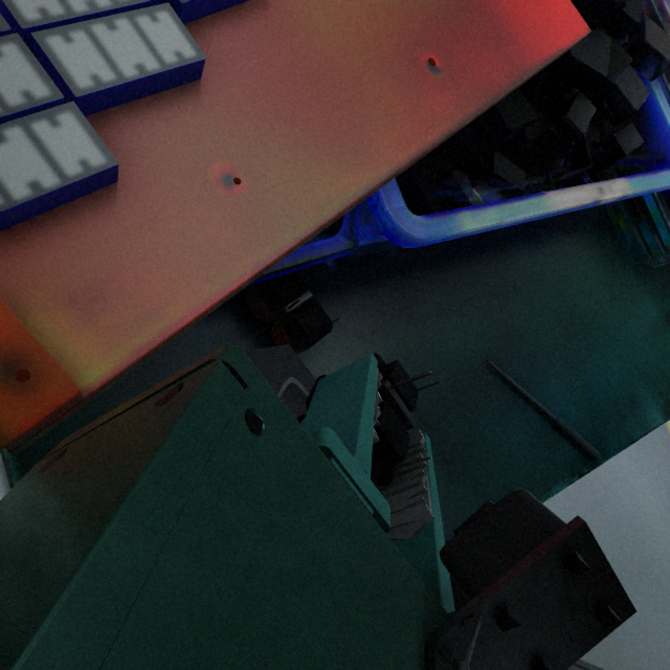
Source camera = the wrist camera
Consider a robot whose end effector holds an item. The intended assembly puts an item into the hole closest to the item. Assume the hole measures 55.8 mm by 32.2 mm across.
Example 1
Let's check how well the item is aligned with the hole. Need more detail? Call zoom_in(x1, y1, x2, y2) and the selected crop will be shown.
zoom_in(170, 320, 510, 660)
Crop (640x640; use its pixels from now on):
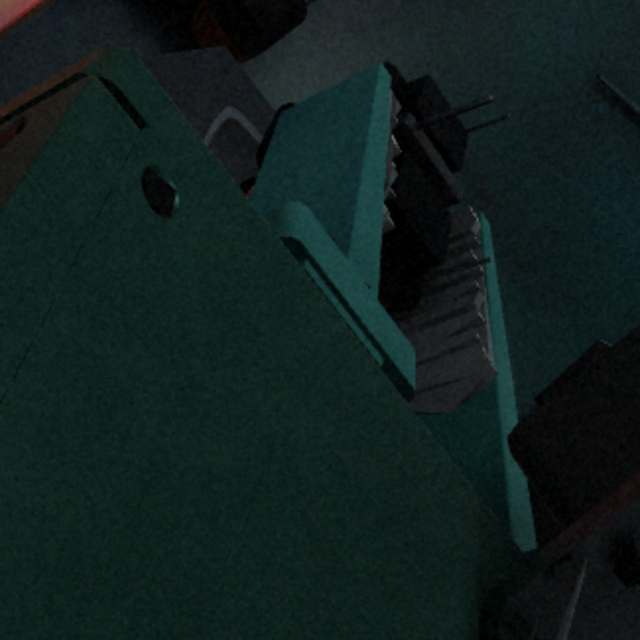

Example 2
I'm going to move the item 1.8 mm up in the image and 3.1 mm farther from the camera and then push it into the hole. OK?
Yes. It's already straight, so go ahead.

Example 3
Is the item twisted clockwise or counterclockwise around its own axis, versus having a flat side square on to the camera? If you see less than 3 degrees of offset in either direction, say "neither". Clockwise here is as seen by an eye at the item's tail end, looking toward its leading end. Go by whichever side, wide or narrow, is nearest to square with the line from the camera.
Counterclockwise
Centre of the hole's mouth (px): (232, 226)
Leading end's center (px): (286, 214)
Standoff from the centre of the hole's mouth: 17.2 mm
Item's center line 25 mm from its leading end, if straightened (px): (381, 179)
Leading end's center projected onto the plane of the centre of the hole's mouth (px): (227, 236)
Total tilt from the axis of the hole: 1 degree
